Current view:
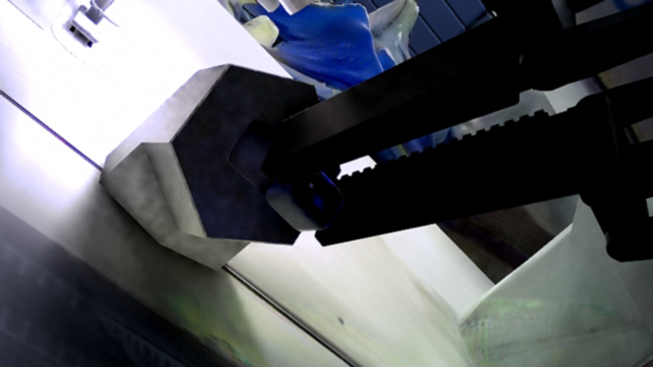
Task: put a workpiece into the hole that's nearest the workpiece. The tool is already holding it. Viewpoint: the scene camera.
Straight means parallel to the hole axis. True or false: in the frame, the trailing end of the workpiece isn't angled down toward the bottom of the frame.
True
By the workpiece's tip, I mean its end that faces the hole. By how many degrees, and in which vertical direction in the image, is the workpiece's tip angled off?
9° down
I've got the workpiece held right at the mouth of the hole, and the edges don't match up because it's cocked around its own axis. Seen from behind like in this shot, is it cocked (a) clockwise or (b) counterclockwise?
a
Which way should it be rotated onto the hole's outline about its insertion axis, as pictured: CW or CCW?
CCW
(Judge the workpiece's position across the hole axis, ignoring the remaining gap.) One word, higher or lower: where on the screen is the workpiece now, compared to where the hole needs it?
lower
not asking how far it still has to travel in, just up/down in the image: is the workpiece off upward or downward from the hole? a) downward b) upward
a
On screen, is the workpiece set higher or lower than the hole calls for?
lower
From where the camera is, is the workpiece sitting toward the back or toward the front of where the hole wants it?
back
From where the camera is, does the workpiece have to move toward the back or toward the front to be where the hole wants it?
front
